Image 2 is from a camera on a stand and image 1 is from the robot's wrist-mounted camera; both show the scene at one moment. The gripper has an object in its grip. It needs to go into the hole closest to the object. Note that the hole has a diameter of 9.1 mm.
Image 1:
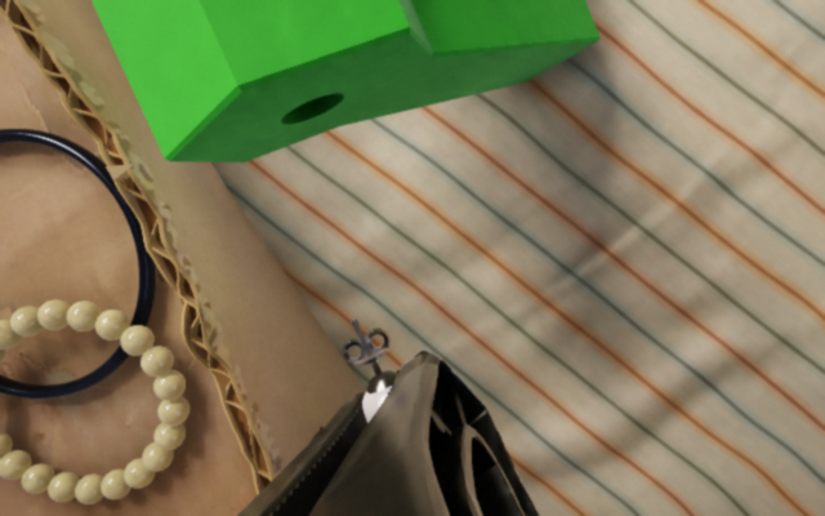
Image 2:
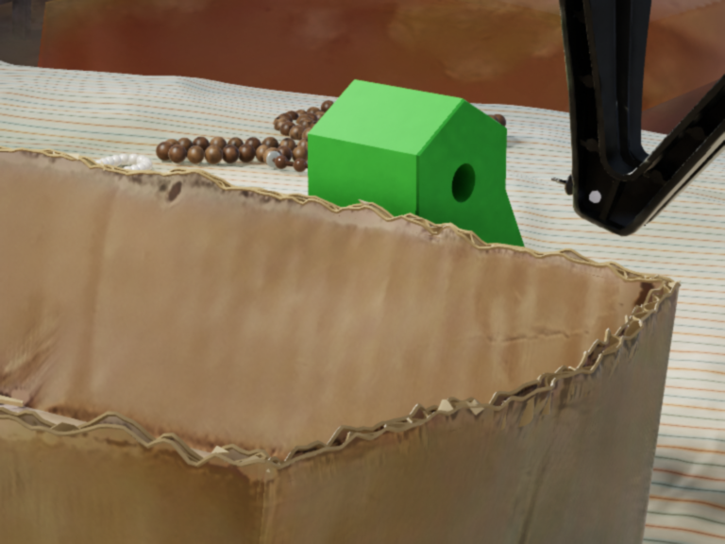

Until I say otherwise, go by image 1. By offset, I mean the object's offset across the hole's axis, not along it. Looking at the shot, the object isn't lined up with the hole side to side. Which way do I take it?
Right
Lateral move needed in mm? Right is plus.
6.3 mm
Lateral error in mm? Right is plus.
-6.3 mm
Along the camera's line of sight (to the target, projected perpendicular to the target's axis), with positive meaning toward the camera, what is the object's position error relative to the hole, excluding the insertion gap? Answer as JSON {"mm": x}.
{"mm": 4.6}
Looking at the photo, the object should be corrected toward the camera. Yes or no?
No
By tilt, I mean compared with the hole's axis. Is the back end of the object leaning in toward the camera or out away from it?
away
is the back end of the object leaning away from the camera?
yes
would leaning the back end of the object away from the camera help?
no
